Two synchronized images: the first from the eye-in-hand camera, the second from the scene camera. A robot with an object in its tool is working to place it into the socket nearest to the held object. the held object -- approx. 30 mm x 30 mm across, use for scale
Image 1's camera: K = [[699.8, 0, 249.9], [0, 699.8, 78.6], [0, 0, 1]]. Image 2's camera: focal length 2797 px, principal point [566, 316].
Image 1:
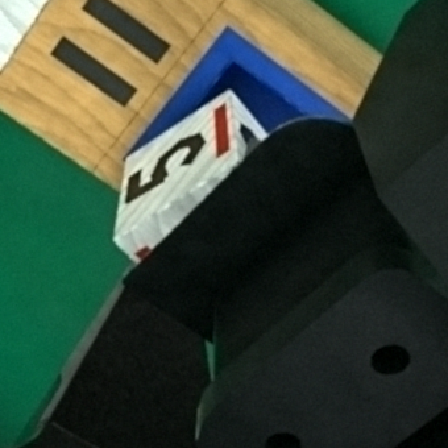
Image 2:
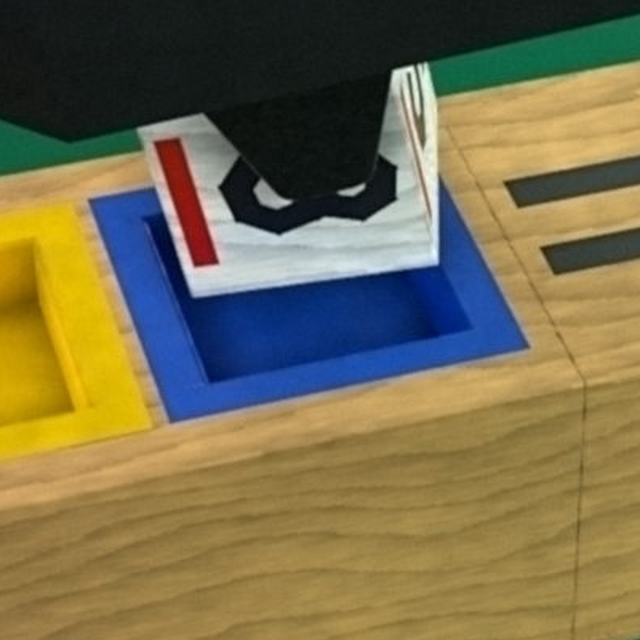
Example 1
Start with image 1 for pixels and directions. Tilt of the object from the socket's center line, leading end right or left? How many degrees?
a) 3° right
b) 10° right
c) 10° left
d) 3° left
c
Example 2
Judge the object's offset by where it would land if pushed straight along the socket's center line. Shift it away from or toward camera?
Toward
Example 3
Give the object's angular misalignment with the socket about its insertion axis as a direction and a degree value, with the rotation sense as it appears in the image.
clockwise 18 deg
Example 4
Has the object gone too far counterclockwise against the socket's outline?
No
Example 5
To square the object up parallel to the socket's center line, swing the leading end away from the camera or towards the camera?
away
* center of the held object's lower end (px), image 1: [215, 167]
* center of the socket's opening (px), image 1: [245, 148]
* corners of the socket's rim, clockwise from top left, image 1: [232, 59], [340, 139], [258, 230], [154, 157]
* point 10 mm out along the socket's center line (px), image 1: [242, 167]
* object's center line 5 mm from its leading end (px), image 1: [216, 179]
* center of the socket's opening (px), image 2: [303, 271]
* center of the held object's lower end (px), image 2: [318, 200]
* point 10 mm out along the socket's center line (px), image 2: [300, 207]
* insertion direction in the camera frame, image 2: [-0.04, 0.76, 0.65]
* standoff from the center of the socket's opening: 0.0057 m
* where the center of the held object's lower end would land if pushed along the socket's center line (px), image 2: [319, 236]
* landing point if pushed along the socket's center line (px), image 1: [218, 157]
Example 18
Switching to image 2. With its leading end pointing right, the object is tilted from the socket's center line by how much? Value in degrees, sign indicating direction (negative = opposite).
11
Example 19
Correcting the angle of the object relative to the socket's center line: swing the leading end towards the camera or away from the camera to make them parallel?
towards
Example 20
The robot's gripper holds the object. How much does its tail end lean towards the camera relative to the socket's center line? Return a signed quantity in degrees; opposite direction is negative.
3
